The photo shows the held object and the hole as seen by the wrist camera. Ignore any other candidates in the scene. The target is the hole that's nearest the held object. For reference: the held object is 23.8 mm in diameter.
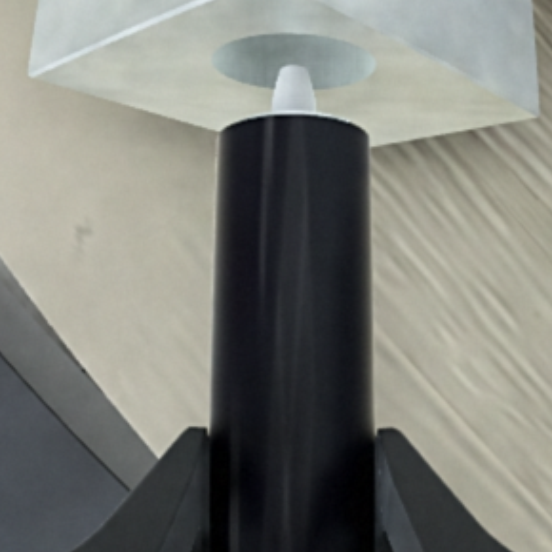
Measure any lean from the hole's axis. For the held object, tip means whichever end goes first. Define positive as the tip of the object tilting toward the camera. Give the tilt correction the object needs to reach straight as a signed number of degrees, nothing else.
5
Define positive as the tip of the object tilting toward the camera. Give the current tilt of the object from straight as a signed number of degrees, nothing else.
-5
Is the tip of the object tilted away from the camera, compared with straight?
Yes
